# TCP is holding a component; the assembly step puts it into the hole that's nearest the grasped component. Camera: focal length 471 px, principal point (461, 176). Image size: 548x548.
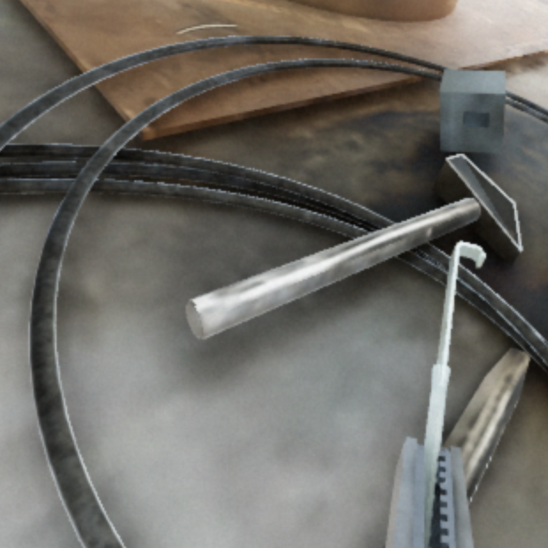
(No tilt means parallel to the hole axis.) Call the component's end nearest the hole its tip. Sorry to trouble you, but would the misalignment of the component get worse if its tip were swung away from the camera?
No
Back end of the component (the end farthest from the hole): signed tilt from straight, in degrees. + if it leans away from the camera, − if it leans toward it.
3.6°
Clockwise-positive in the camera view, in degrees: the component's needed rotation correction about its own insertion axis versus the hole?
-17.7°
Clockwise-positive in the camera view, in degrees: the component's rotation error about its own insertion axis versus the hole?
17.7°
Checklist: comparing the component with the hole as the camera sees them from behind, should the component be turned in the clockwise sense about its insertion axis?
No
